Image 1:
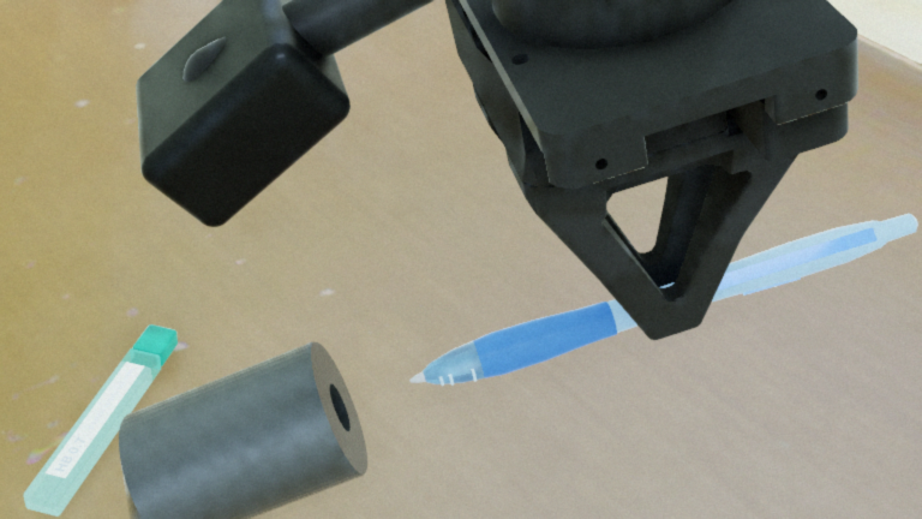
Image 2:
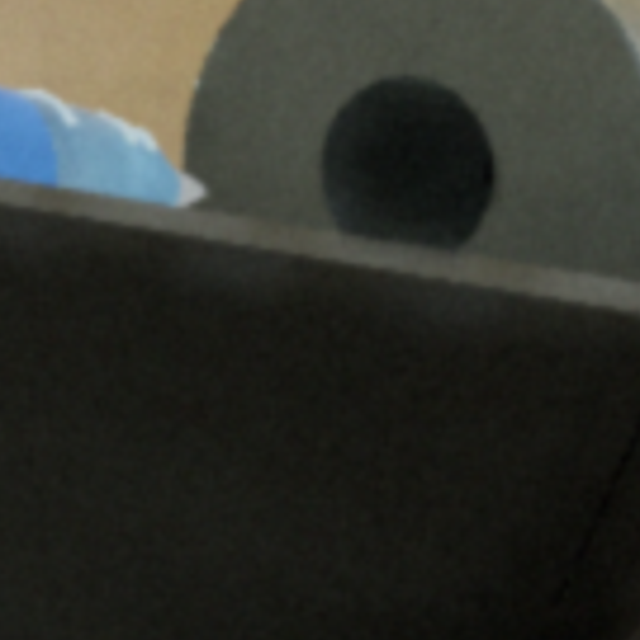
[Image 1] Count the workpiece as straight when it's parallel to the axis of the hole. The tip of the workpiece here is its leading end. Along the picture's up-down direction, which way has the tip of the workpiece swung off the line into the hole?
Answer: Upward
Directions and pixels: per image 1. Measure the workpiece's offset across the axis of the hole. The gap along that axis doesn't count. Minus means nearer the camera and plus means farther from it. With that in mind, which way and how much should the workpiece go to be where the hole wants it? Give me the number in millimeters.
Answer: -6.4 mm
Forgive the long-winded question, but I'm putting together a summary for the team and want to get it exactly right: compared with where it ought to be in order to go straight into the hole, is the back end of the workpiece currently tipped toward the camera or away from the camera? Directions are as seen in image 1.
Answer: Away
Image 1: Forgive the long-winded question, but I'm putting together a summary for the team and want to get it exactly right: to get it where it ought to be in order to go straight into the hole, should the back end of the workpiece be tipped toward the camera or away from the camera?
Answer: Toward
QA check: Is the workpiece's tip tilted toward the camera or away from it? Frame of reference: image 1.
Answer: The tip is tilted 8.5° toward the camera.
